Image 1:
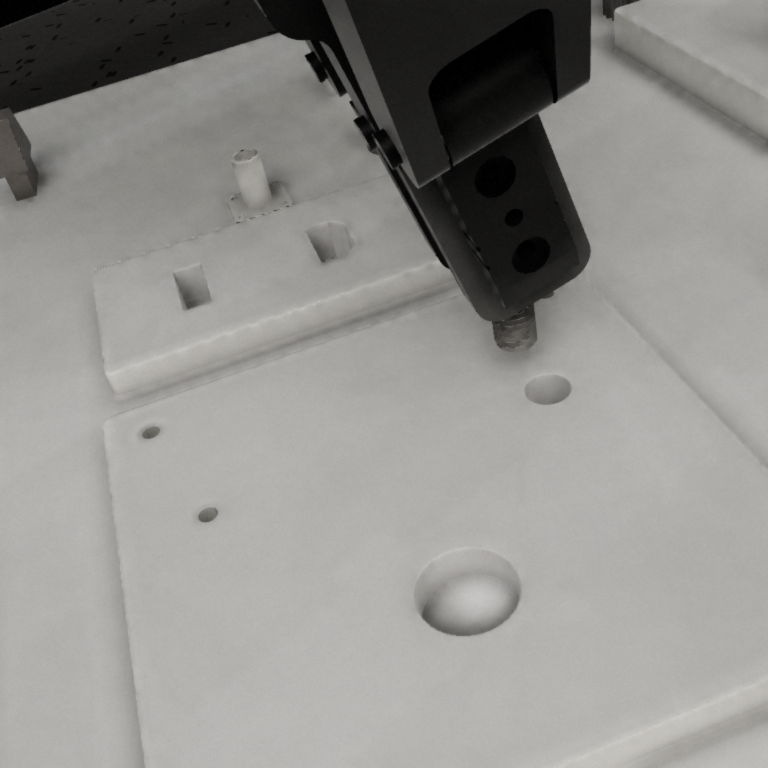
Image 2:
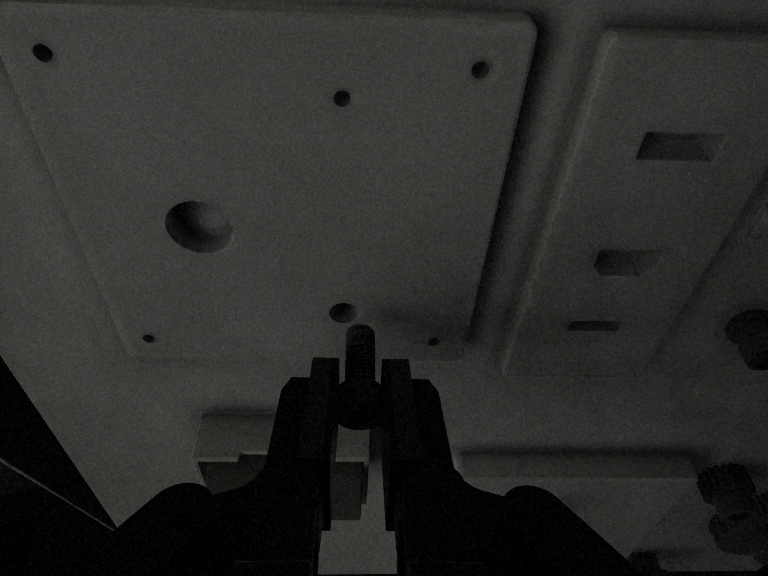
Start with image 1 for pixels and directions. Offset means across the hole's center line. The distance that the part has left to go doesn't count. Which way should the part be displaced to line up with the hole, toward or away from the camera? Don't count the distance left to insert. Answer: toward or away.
toward
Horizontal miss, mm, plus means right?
-5.0 mm
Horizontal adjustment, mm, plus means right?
5.0 mm
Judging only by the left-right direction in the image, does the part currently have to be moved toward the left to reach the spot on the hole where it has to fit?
No
